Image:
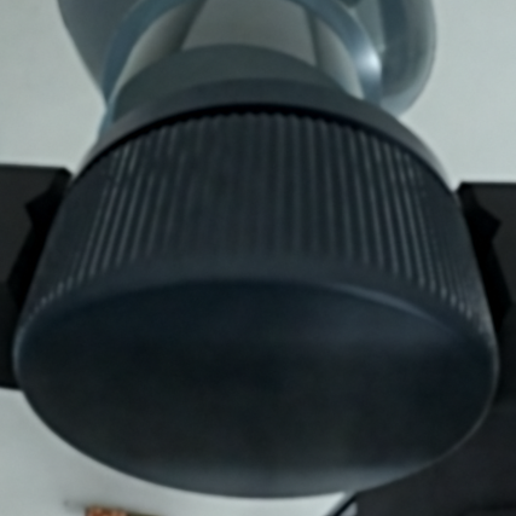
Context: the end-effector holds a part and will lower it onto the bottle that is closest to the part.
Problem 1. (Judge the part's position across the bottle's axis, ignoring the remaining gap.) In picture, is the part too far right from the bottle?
Yes

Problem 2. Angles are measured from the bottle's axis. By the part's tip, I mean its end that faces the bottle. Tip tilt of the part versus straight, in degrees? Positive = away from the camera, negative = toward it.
-2.2°

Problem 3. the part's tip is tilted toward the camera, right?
yes

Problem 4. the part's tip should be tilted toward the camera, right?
no
